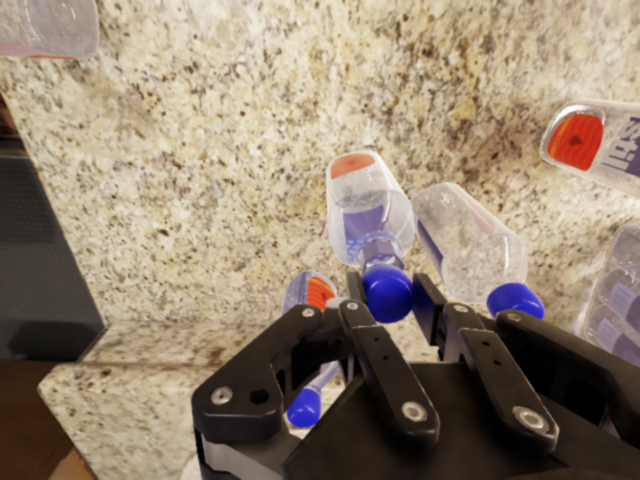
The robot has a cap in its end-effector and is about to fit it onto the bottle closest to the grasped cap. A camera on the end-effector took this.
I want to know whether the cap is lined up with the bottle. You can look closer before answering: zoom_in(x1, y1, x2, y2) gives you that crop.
zoom_in(300, 240, 420, 360)
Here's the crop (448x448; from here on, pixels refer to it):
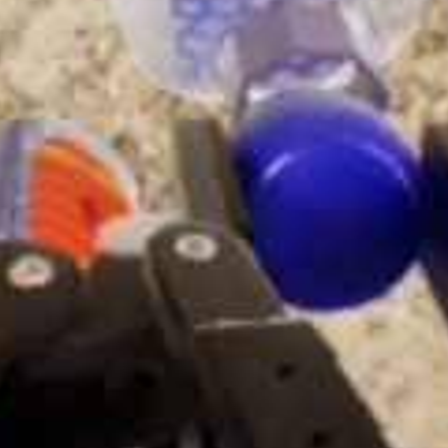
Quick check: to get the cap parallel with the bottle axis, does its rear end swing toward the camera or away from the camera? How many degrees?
away, 20°
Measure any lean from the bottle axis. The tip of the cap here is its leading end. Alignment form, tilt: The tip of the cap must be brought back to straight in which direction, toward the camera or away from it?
The tip must be brought back 20° toward the camera.
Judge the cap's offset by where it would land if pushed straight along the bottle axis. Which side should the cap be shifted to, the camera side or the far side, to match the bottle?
The camera side, 4.5 mm.
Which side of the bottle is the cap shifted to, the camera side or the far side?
The far side, 4.5 mm.
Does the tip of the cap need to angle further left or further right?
Further right
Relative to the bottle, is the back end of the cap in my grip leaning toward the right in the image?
Yes
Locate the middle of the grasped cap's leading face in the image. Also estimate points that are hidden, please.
(305, 178)
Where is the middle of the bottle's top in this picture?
(310, 113)
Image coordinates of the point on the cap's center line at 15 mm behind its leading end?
(323, 212)
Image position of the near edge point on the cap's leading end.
(277, 89)
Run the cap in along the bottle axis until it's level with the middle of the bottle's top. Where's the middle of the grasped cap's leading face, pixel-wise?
(295, 139)
